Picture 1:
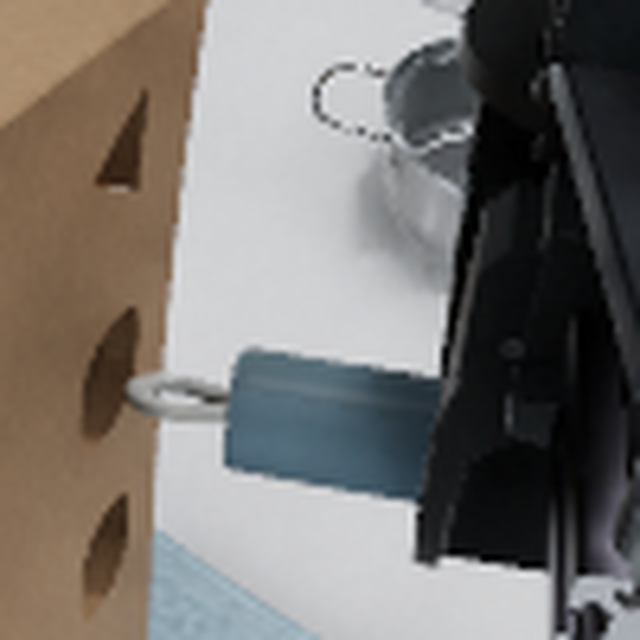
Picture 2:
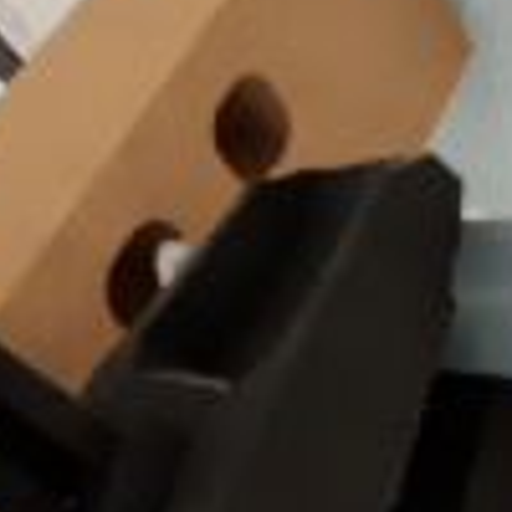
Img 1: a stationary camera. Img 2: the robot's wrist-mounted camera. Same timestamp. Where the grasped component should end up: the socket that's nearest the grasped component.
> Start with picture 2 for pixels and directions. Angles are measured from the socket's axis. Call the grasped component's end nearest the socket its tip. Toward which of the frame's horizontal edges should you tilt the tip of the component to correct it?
Toward the top edge

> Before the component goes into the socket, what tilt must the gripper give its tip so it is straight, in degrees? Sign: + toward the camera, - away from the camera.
+9°
